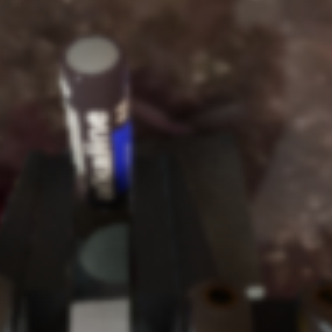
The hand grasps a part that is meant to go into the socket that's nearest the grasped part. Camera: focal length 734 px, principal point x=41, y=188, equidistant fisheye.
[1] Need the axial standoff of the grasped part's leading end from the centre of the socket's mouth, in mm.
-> 10

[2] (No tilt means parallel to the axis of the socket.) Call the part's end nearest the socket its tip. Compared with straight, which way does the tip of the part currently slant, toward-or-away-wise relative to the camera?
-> Away from the camera

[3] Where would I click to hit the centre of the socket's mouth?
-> x=119, y=252

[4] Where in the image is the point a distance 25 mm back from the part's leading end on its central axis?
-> x=100, y=131

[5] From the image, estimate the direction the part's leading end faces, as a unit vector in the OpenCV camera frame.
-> [0.13, 0.57, 0.81]

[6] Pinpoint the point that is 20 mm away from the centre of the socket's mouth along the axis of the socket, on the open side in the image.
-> x=109, y=198

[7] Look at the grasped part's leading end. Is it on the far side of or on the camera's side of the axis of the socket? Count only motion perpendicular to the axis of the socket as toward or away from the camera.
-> Far side

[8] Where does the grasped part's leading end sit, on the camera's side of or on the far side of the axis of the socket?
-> Far side

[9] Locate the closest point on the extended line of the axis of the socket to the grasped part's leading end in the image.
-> x=114, y=225

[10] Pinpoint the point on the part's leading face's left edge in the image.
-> x=81, y=196

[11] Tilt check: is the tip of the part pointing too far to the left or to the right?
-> left

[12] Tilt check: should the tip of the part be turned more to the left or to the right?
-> right

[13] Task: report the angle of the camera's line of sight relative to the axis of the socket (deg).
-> 41

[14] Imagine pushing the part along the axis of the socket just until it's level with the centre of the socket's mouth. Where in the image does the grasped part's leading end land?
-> x=111, y=219

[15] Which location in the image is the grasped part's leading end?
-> x=106, y=192
